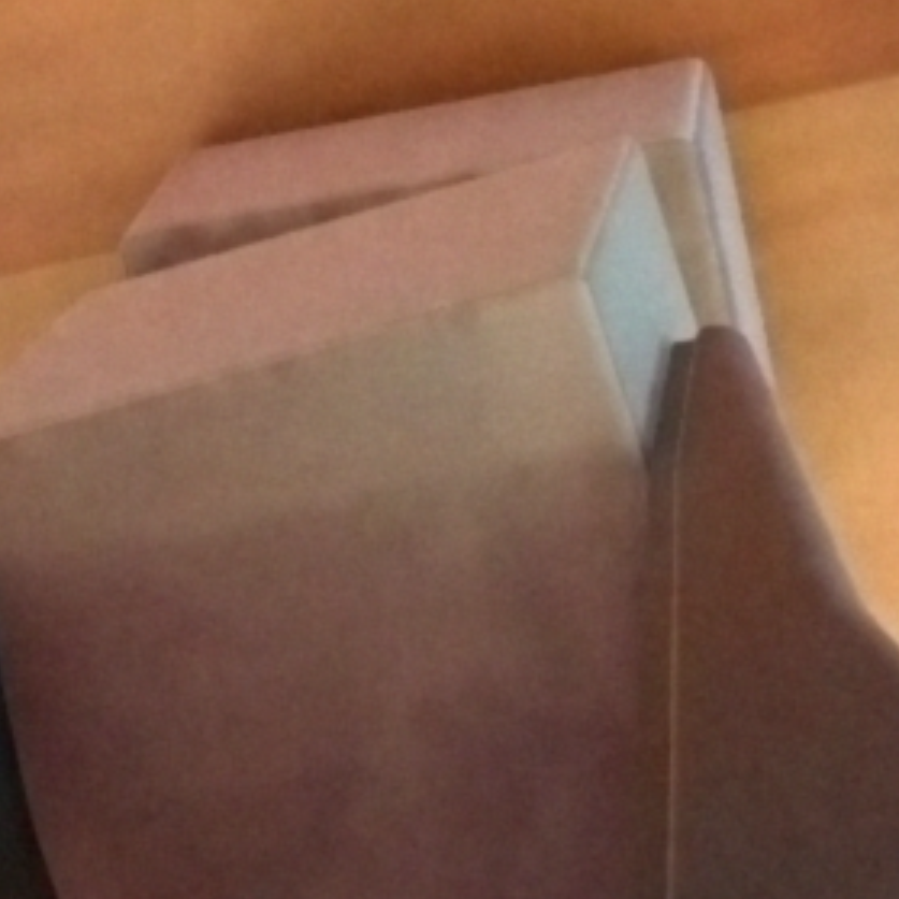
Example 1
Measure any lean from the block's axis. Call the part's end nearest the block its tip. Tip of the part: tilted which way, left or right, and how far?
2° to the right

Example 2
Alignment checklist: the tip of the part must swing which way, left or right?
left

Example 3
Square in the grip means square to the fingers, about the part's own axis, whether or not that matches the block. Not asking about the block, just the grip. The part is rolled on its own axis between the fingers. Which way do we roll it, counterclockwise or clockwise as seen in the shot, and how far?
Clockwise, 6°

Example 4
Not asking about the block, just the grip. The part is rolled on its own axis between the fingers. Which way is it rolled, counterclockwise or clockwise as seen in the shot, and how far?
Counterclockwise, 6°

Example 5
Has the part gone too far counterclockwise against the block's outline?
Yes

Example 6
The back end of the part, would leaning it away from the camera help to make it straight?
Yes

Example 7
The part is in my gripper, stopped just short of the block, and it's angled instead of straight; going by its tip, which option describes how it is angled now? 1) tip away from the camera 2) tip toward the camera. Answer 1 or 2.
1
